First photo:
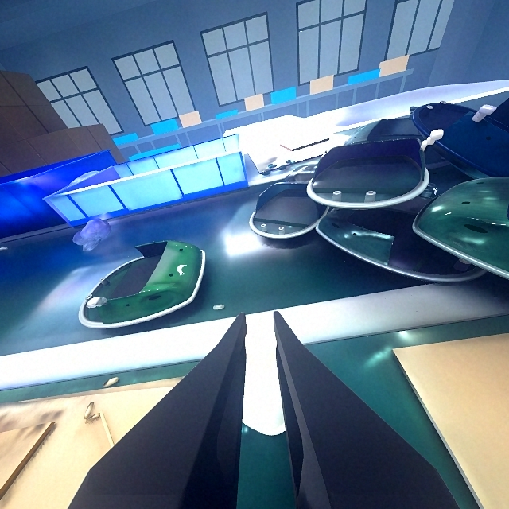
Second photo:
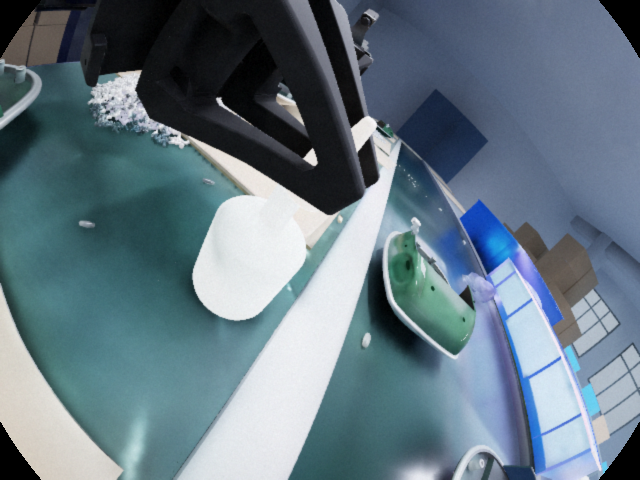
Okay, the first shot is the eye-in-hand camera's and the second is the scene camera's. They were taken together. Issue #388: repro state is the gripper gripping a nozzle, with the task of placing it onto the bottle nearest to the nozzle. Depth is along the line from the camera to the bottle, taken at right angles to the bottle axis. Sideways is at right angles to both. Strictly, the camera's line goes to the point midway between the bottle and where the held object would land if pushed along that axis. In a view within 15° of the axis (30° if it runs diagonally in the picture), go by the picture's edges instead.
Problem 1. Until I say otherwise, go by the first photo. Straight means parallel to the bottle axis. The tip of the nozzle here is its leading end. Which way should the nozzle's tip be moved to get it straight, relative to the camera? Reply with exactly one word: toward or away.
away
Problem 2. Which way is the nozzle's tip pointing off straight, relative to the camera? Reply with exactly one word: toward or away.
toward
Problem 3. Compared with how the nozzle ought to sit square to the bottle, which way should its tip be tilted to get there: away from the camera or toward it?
Away from the camera
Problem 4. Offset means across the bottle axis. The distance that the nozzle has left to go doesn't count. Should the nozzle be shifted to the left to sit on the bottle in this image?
Yes
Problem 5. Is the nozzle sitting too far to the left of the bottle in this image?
No
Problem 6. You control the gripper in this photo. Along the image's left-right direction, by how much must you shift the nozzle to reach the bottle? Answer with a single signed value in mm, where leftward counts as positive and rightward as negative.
+7 mm
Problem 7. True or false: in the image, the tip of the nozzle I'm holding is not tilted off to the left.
False
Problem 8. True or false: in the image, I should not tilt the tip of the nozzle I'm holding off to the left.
True
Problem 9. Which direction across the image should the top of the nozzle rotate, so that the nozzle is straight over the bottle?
Left
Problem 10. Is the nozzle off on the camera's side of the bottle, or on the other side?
the other side
